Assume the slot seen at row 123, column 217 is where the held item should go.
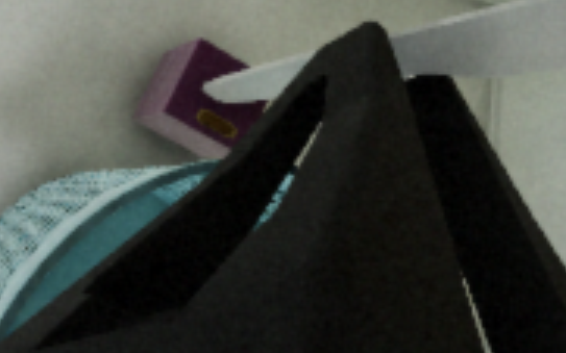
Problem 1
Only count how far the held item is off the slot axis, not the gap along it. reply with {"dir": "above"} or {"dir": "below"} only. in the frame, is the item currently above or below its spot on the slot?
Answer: {"dir": "above"}
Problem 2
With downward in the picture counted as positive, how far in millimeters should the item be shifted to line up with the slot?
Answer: +9.1 mm
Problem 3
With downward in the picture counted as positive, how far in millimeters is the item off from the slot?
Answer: -9.1 mm
